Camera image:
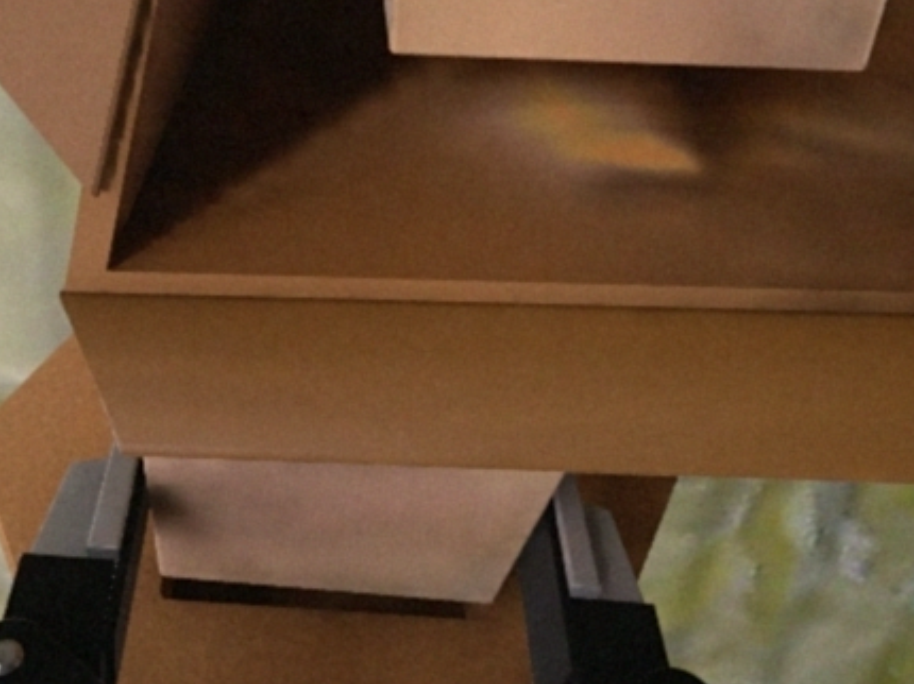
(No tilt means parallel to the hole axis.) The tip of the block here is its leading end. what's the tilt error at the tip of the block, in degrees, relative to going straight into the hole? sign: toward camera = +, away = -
-3°
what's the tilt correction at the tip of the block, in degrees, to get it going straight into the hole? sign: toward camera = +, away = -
+3°
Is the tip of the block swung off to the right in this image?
No.
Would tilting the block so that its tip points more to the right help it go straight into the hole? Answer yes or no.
yes
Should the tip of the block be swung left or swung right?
It should be swung right.
